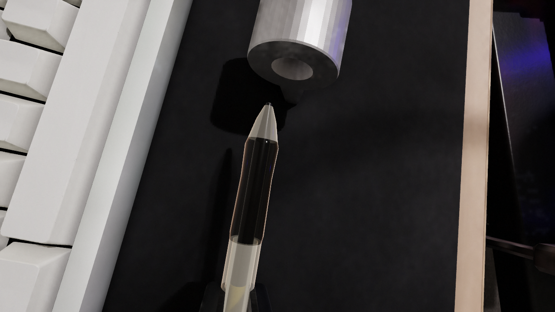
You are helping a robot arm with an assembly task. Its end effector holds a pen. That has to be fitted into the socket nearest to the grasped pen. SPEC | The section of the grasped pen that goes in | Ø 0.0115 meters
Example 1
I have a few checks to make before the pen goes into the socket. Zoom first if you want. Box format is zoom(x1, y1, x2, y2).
zoom(170, 0, 400, 230)
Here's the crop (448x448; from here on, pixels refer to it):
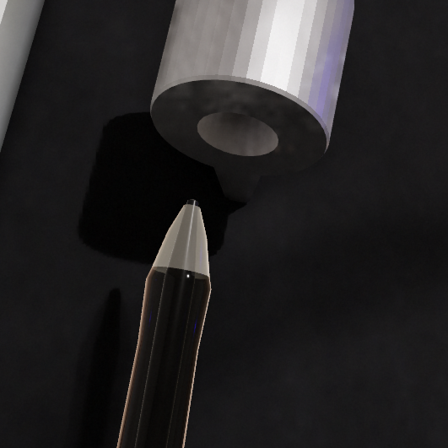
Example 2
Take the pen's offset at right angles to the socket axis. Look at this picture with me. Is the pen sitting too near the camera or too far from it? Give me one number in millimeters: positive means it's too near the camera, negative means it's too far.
+1 mm
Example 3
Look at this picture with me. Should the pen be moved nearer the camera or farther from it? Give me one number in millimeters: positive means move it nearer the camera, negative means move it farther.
-1 mm
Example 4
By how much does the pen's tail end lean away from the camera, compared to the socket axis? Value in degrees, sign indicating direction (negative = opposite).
+3
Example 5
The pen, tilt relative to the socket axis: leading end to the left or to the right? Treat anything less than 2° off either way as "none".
Left
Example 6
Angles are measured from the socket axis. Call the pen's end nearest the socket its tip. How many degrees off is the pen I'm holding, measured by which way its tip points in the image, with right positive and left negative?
-3°
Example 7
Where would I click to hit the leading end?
x=193, y=199
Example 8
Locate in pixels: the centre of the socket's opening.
x=237, y=136
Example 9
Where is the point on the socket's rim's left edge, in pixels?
x=197, y=126
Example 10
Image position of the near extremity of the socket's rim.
x=243, y=114
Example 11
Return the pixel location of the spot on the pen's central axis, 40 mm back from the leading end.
x=154, y=423
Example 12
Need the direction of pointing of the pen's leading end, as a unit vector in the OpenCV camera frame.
[0.16, -0.98, 0.08]
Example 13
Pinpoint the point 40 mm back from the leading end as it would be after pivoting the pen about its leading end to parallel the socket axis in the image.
x=142, y=423
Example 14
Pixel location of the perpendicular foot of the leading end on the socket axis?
x=222, y=207
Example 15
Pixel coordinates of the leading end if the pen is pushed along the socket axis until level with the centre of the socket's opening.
x=209, y=127
